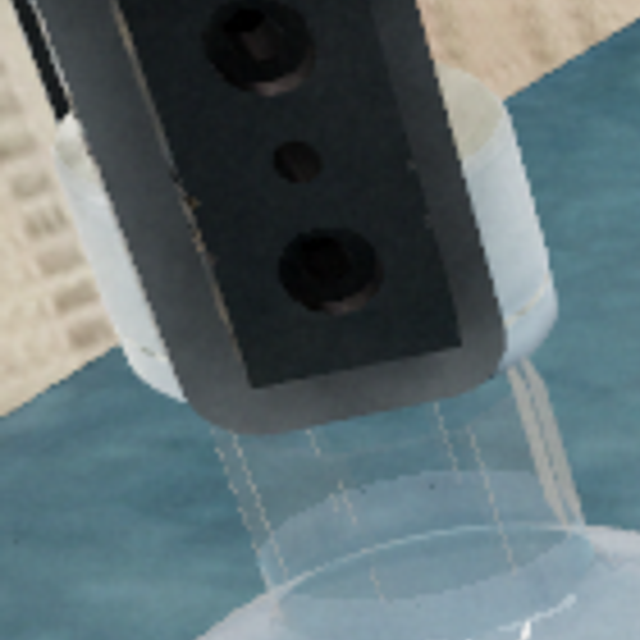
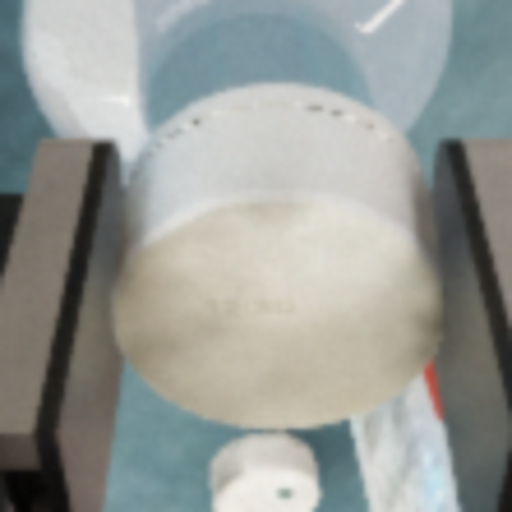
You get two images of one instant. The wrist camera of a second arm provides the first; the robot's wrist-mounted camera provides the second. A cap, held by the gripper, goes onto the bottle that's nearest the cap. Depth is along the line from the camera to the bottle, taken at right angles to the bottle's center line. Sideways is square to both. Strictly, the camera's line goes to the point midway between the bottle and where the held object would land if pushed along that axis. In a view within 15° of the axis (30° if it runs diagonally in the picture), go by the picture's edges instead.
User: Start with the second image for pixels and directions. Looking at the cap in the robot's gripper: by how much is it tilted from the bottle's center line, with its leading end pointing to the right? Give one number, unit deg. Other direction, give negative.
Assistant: +6.7
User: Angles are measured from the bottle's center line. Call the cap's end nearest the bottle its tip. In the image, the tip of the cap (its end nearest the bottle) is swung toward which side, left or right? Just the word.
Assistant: right
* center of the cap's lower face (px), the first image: [348, 325]
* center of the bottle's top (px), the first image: [374, 393]
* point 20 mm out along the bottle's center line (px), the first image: [294, 156]
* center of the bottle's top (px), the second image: [267, 174]
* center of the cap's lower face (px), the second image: [277, 207]
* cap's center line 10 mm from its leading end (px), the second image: [277, 273]
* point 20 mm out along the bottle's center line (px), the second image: [292, 302]
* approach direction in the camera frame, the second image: [-0.12, -0.64, 0.76]
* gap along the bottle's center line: 5.9 mm
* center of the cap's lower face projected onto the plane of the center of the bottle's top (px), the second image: [270, 173]
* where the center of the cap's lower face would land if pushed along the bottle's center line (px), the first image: [371, 393]
